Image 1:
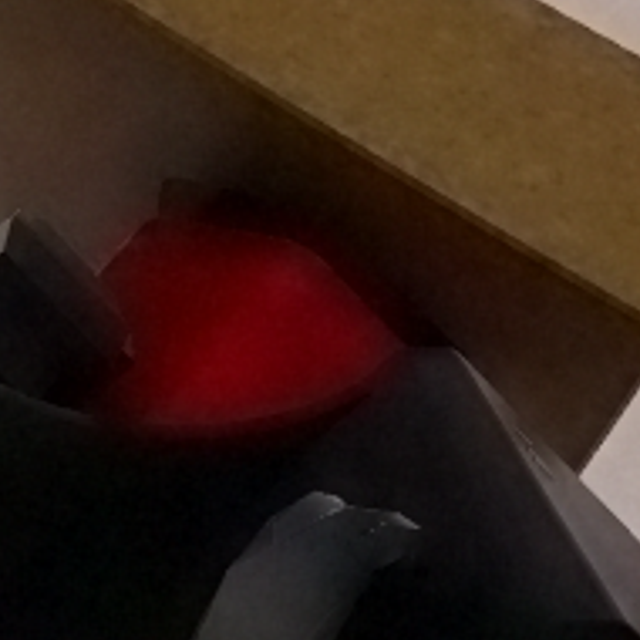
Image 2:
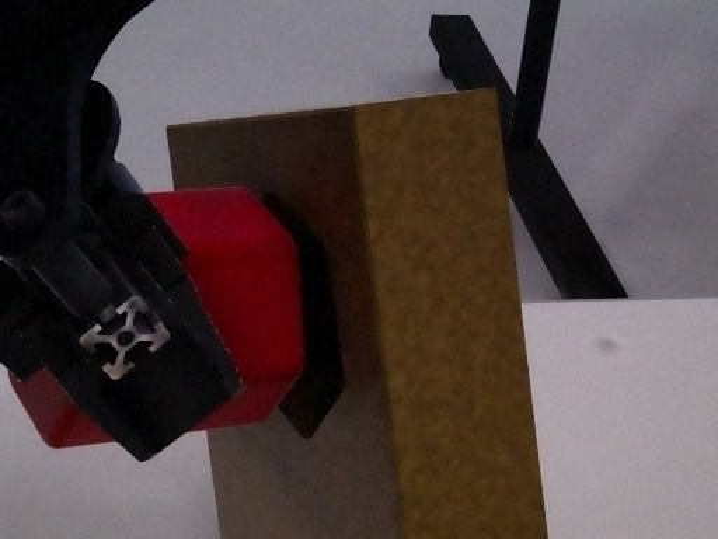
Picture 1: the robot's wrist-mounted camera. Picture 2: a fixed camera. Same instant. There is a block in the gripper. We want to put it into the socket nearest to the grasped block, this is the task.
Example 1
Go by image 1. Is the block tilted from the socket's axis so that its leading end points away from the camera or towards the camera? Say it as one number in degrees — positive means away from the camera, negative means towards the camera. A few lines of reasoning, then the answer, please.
If it were straight, the block would be seen about 64° from end-on
It's seen about 59° from end-on
Its tail end leans 64 - 59 = 5° towards the camera, so its leading end points away from the camera
Answer: 5
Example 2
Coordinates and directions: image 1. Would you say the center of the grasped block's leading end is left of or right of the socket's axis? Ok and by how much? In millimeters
0.0 mm
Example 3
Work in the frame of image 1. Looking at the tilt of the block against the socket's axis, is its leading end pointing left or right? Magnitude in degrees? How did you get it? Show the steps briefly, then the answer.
Leading end at (281, 347)
10 mm back along its center line: (232, 410)
If it were straight, that would be at (229, 412)
The difference has a component of 1.4 px right
At about 9.24 px/mm, that's 1.4 / 9.24 = 0.2 mm
Its tail end leans asin(0.2 / 10) = 1° that way, so its leading end points left
Answer: Left, 1 degree
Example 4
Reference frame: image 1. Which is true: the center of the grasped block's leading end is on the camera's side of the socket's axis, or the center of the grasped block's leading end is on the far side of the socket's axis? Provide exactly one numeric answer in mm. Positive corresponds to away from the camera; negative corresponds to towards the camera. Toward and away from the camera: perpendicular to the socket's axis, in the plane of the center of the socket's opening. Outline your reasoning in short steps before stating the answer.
Image 1: leading end at (281, 347), socket at (301, 322)
Image 2: leading end at (259, 303), socket at (287, 315)
Let g be the gap along the axis, d the offset away from image 1's camera, and s the offset to the right in image 1
s ≈ 0.0 mm
In image 1 it looks 3.6 mm out along the axis: 0.89 g + 0.46 d = 3.6
In image 2 it looks -3.0 mm across the axis (down is positive): 0.95 d + 0.3 s = -3.0
Solving: g = 5.7 mm, d = -3.2 mm
Answer: -3.2
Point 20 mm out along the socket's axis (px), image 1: (198, 449)
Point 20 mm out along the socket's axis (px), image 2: (186, 333)
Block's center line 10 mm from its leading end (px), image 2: (208, 308)
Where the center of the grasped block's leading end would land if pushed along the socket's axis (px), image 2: (287, 298)
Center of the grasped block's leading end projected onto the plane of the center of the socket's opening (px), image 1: (309, 312)
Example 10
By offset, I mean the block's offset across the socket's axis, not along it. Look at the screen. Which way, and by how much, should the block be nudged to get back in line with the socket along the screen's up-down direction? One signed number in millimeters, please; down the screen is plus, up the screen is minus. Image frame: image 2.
+3.0 mm
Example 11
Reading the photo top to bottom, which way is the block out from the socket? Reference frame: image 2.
Toward the top
